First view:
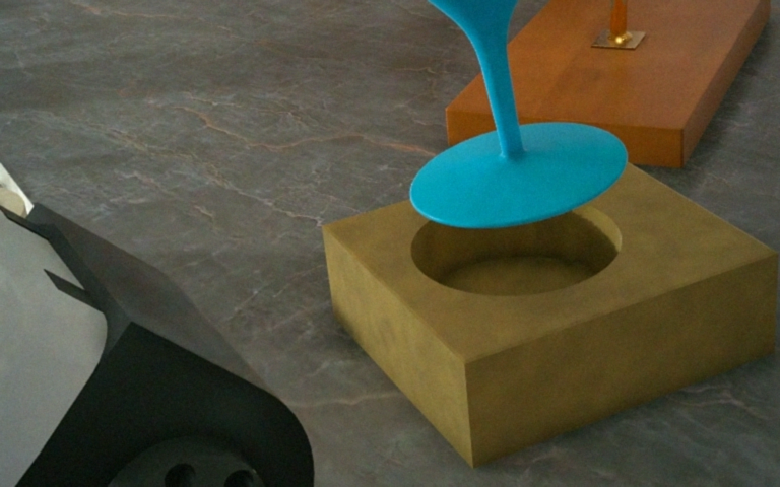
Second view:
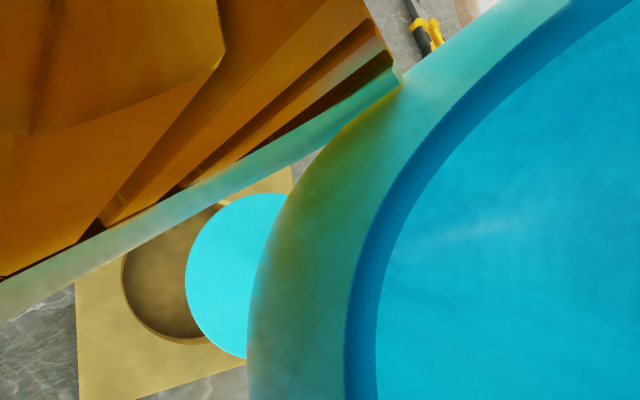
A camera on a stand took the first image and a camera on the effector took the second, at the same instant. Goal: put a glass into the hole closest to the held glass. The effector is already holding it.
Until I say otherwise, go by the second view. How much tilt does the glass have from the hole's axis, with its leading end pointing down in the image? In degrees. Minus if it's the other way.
-7

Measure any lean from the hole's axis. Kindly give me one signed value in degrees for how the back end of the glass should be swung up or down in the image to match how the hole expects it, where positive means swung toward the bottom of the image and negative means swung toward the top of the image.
-7°

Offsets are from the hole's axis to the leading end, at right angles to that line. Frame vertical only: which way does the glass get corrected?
Toward the top

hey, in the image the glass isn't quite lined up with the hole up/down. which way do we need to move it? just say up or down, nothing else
up

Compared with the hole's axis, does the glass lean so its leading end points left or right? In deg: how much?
2° right

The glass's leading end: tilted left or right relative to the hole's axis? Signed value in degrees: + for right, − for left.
+2
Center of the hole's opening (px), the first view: (515, 242)
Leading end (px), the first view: (517, 174)
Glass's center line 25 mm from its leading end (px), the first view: (503, 109)
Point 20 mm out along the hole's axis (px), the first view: (512, 194)
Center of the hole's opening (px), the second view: (205, 266)
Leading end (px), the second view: (272, 272)
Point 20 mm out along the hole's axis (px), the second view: (212, 263)
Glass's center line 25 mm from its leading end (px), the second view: (291, 277)
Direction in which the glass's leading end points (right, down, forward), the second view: [-0.43, 0.12, 0.89]
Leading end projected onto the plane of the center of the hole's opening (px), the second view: (248, 276)
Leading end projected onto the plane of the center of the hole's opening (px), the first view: (523, 274)

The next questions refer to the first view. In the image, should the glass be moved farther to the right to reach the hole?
No

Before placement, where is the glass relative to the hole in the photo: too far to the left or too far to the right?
It's too far to the right.
